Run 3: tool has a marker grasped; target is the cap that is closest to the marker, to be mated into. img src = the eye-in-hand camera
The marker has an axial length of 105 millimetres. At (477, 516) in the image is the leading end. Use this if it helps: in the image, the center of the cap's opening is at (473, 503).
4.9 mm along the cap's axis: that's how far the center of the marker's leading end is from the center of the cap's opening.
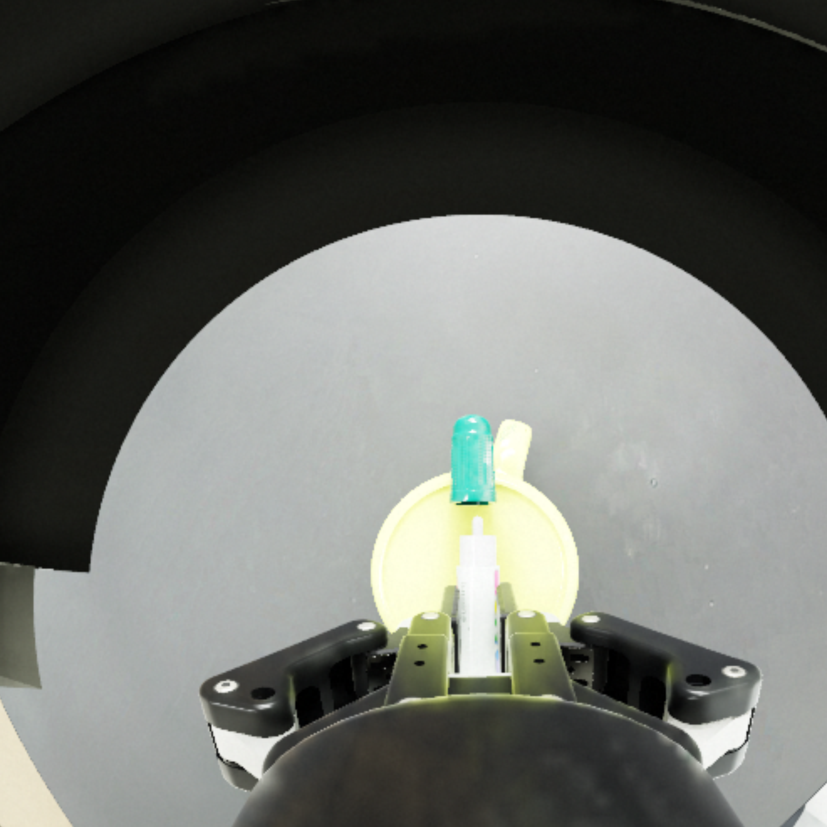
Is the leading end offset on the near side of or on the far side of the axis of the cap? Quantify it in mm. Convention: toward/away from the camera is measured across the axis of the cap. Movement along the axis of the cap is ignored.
Hard to tell from this view: somewhere between 9.0 mm to the near side and 19.0 mm to the far side. A closer look or another angle would help.
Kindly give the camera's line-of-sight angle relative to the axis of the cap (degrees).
85
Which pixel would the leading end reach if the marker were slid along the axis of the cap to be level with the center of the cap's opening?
(477, 503)
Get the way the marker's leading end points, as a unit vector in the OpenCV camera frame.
[-0.02, -0.99, 0.11]
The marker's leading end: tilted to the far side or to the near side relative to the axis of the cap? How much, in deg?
0°
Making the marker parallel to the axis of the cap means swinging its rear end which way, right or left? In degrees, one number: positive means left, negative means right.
0
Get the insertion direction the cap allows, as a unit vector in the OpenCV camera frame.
[-0.02, -0.99, 0.11]
